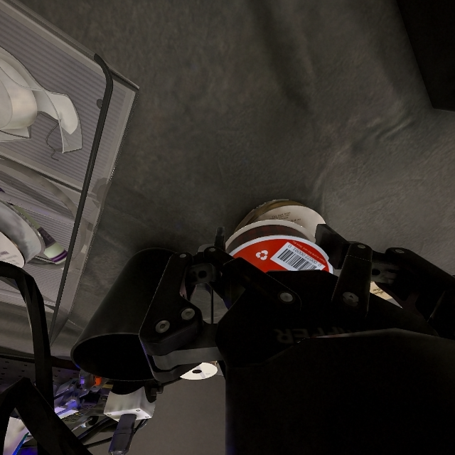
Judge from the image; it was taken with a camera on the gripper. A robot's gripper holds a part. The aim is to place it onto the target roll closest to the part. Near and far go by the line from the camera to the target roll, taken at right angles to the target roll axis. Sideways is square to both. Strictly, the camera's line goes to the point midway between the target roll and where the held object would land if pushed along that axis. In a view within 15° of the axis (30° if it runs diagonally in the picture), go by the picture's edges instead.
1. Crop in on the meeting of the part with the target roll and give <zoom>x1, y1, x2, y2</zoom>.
<zoom>170, 160, 350, 340</zoom>
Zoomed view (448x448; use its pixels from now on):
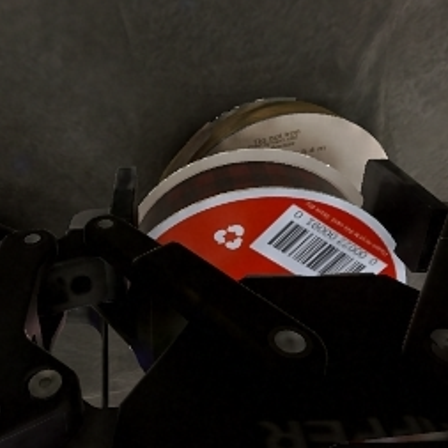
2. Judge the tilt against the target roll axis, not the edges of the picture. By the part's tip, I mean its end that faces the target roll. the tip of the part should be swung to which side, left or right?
left
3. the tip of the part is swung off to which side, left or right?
right
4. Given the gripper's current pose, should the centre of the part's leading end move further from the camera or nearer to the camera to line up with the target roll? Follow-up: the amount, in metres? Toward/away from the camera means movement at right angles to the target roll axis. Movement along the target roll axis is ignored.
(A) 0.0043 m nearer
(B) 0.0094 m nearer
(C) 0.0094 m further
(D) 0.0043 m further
D
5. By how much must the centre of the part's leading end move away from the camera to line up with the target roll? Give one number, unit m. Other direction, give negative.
0.0043
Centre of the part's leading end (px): [244, 259]
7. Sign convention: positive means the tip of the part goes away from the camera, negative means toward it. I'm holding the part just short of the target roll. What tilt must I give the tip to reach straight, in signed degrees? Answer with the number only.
-5.3
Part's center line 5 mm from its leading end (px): [247, 268]
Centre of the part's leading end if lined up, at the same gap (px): [266, 260]
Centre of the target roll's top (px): [249, 222]
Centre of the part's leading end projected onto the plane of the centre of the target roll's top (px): [230, 222]
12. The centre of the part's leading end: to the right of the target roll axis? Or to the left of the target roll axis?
Left
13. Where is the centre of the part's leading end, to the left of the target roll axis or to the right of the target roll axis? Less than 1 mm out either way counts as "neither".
Left
